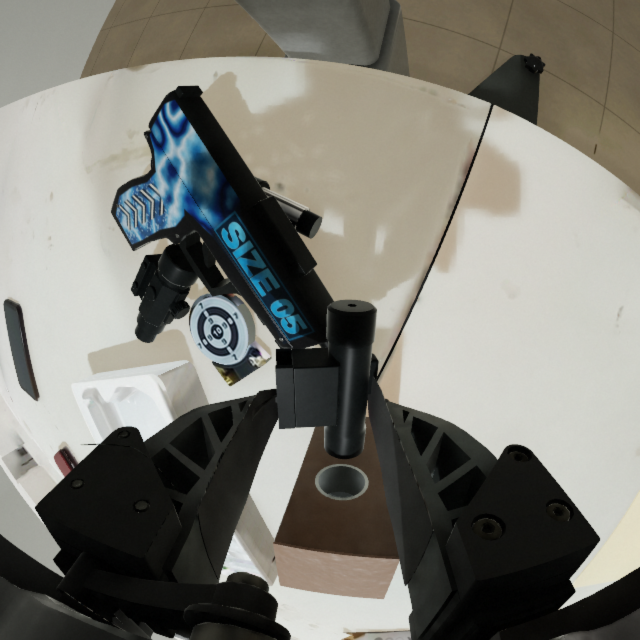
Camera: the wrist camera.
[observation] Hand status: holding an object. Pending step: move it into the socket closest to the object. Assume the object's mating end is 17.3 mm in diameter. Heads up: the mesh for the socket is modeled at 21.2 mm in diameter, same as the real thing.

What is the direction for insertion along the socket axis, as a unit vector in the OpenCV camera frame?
[-0.02, 0.96, 0.27]
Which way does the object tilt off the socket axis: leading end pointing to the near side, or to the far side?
far side
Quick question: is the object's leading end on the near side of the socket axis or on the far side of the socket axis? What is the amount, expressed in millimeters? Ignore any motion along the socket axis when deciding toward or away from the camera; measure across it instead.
far side, 4 mm
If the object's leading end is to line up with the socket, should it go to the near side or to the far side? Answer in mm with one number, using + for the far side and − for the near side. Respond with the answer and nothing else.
-4
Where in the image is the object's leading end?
(343, 447)
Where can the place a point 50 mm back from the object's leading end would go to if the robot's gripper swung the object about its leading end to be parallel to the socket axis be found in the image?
(350, 339)
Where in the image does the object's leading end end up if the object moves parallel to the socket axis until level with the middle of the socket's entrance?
(341, 474)
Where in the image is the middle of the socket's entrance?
(341, 481)
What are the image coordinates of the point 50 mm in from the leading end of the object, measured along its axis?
(350, 342)
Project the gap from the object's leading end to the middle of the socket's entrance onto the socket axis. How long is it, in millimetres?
17 mm
